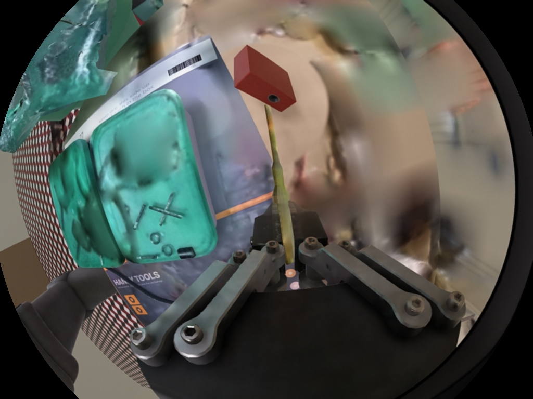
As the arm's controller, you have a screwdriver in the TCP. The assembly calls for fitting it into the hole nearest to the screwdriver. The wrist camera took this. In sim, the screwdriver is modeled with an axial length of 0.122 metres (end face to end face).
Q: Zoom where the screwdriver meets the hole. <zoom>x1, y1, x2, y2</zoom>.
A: <zoom>210, 70, 310, 170</zoom>
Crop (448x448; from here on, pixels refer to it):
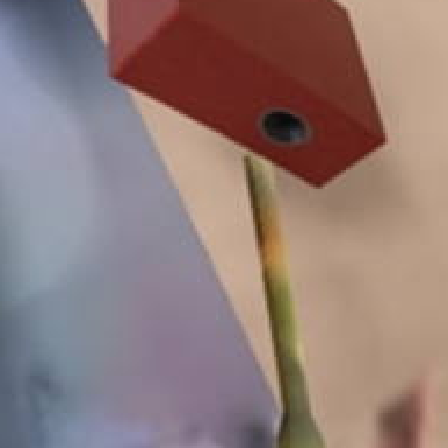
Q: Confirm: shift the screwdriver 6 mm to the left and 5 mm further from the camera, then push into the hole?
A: Not yet. That move goes the wrong way. Tilt the screwdriver's back end 15° nearer to the camera, pivoting on its leading end. Move the screwdriver 6 mm to the right and 5 mm further from the camera. Then slide it straight in.
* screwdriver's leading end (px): (256,159)
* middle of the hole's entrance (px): (284,128)
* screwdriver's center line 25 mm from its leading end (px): (276,289)
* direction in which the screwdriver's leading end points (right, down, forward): [-0.13, -0.99, -0.01]
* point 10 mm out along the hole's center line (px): (291,165)
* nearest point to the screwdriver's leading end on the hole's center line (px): (292,171)
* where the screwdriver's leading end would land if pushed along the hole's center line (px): (249,116)
